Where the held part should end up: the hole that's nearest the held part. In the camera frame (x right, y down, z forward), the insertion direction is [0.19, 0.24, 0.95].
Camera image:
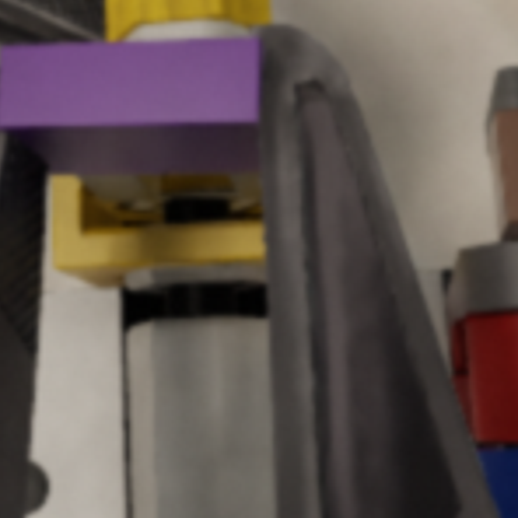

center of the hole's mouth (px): [179, 202]
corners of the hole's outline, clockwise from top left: [80, 183], [279, 170], [282, 222], [81, 235]
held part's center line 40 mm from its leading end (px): [131, 90]
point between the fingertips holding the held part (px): [144, 85]
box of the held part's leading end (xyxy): [113, 178, 301, 202]
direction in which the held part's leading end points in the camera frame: [0.21, 0.30, 0.93]
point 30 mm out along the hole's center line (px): [128, 155]

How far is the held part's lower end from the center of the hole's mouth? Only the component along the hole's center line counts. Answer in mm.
Unclear from nearly end-on: about 0 to 8 mm. A side view would settle it.
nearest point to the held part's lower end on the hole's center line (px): [174, 198]
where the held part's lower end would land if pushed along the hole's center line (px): [210, 195]

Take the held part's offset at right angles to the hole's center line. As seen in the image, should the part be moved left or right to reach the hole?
Left

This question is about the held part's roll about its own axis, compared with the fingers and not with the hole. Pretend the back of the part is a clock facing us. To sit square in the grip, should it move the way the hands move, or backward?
It should move backward, 6°.

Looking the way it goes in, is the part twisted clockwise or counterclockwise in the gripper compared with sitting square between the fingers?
It's twisted clockwise in the gripper.

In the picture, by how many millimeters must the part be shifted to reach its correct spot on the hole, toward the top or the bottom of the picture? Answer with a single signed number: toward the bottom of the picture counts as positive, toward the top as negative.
+0.8 mm

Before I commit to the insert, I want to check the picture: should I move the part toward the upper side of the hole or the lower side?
Move it toward the lower side in the picture.

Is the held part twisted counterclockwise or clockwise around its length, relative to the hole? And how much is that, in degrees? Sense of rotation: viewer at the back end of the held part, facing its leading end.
clockwise, 3°

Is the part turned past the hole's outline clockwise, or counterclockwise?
clockwise

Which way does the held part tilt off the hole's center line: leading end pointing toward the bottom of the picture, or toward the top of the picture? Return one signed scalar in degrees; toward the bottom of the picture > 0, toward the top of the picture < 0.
4
